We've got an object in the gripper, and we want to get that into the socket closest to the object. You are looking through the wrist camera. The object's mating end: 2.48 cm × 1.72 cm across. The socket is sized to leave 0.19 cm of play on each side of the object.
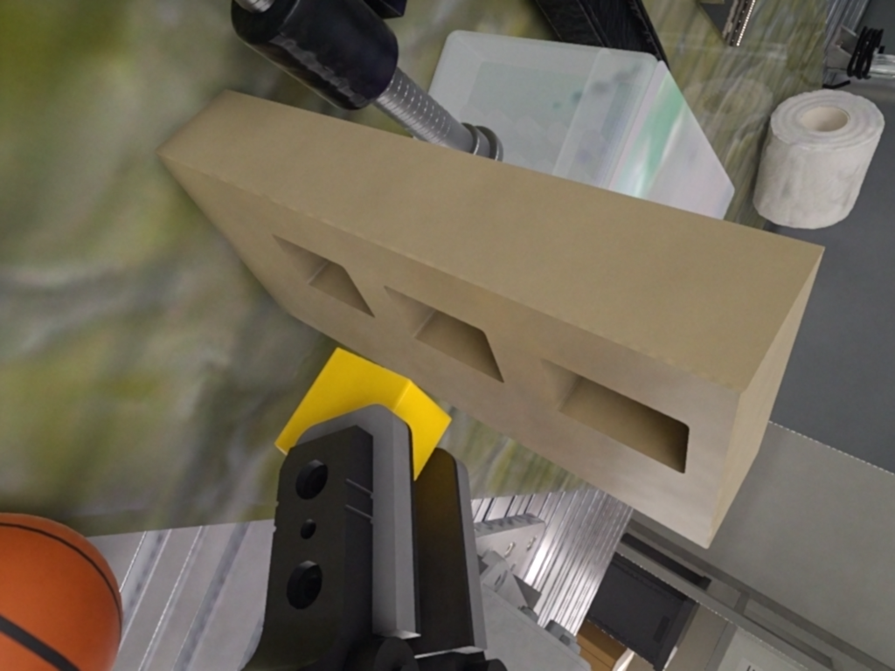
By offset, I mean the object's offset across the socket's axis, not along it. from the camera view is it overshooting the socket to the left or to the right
to the left

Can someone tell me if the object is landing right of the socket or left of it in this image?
It's landing left of it.

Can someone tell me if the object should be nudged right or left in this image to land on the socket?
It should be nudged right.

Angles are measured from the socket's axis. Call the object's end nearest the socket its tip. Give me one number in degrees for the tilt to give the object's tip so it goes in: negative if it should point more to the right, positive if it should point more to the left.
-6°

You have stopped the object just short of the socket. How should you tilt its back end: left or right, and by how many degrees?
Left, 6°

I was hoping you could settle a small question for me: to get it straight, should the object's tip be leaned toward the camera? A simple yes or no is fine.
No

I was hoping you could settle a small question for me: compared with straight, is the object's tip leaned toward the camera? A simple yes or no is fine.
Yes

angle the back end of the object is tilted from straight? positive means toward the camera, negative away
-4°
